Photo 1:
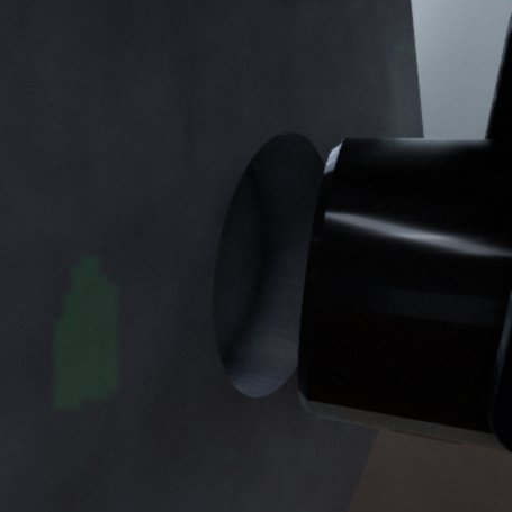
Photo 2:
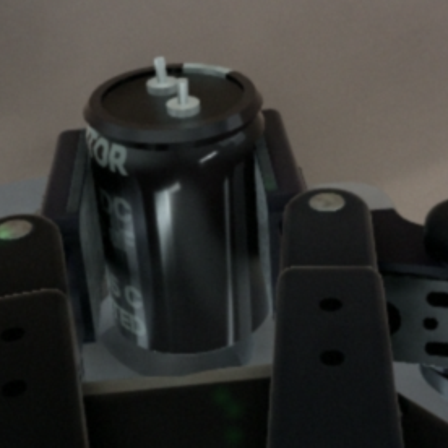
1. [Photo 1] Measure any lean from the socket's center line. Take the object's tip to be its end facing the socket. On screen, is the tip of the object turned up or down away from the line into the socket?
down
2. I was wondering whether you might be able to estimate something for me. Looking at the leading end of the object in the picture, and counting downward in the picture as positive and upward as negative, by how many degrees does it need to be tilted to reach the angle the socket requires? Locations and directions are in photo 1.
-1.7°
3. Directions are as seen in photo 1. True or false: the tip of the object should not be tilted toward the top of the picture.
False
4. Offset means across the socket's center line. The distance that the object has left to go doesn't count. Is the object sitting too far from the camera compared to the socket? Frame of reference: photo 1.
No
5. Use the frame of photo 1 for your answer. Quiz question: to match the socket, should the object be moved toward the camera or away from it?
Away from it
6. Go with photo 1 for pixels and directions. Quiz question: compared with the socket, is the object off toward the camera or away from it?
Toward it
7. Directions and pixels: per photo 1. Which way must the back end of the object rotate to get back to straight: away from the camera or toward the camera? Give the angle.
Toward the camera, 14.9°
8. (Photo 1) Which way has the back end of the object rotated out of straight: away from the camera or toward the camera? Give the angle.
Away from the camera, 14.9°
